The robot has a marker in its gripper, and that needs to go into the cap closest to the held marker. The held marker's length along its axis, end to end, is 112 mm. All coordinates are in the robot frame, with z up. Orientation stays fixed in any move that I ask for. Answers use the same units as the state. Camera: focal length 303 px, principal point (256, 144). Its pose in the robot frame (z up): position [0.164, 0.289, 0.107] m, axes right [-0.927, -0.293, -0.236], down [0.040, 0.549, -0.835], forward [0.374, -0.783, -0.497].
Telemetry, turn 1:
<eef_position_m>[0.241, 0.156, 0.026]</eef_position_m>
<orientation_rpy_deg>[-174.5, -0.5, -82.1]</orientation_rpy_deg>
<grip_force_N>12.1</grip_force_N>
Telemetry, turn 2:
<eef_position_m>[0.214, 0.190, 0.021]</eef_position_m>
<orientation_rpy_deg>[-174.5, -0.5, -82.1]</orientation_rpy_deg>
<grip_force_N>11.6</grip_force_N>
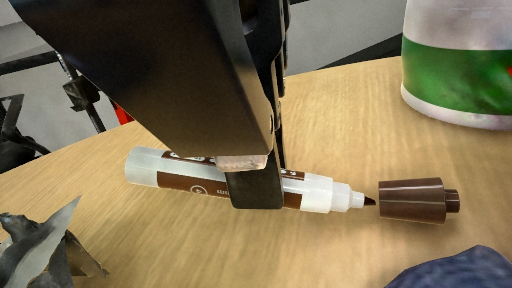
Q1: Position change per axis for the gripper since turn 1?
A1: [-0.027, 0.034, -0.005]
